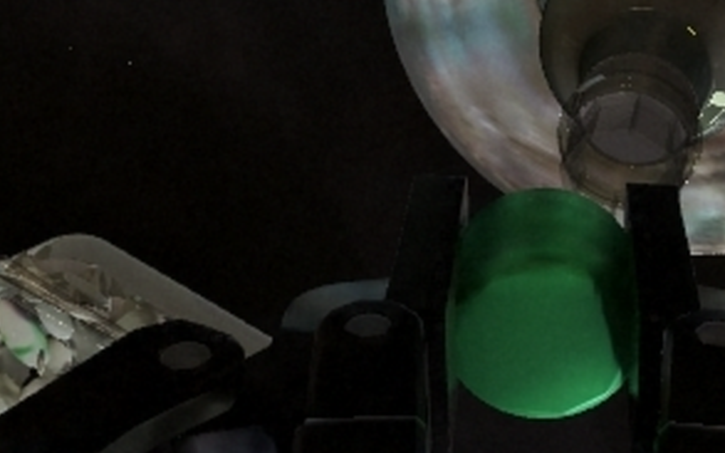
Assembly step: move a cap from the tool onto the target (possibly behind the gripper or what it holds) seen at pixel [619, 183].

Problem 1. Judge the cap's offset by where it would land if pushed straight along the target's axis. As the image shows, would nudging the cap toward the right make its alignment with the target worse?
No
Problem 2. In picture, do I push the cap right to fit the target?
Yes
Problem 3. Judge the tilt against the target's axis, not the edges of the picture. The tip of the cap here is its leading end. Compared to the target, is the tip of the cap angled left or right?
Left.
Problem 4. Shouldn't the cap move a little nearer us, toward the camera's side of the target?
No
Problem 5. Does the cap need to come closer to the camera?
No.
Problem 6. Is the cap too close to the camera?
Yes.
